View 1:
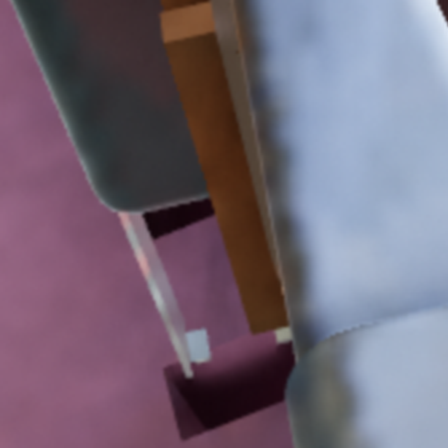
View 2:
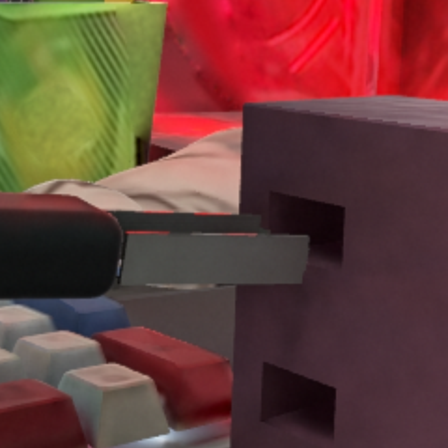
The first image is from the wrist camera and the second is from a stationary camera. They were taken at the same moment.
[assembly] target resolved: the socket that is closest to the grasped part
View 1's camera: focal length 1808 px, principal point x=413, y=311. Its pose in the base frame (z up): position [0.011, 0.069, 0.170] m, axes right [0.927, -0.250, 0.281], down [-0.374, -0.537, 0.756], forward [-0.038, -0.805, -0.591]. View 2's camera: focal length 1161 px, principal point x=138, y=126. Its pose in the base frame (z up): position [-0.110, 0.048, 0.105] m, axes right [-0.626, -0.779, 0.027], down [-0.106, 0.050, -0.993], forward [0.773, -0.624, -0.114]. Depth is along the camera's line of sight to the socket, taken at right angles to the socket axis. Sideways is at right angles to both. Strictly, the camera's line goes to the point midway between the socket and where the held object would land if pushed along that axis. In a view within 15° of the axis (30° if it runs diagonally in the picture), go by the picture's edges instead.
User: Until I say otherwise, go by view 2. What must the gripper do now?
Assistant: Tilt the grasped part's tail end 7.9° toward the bottom of the picture and 5.9° toward the viewer, pivoting on its leading end. Turn it 5.0° anticlockwise, as seen from its tail end. Move the grasped part 2 mm toward the top of the picture and 2 mm toward the viewer. Then push it straight in.
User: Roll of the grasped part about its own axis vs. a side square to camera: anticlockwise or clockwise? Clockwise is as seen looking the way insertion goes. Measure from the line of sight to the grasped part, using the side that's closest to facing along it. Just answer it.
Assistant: Clockwise
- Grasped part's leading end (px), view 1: x=241, y=337
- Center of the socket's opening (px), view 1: x=239, y=377
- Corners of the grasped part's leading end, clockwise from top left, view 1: x=178, y=323, x=294, y=295, x=306, y=352, x=188, y=380
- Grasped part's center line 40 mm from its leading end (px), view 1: x=142, y=53
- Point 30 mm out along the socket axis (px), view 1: x=108, y=174
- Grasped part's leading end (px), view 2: x=282, y=248
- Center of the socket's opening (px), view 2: x=304, y=230
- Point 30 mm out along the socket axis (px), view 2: x=117, y=259
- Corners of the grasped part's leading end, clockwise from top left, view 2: x=261, y=214, x=313, y=236, x=304, y=283, x=254, y=259
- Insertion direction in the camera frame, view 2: [0.78, -0.05, 0.62]
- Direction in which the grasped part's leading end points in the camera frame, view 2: [0.85, 0.07, 0.52]
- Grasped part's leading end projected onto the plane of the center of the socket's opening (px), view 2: x=294, y=246
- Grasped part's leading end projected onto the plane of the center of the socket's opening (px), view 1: x=249, y=350
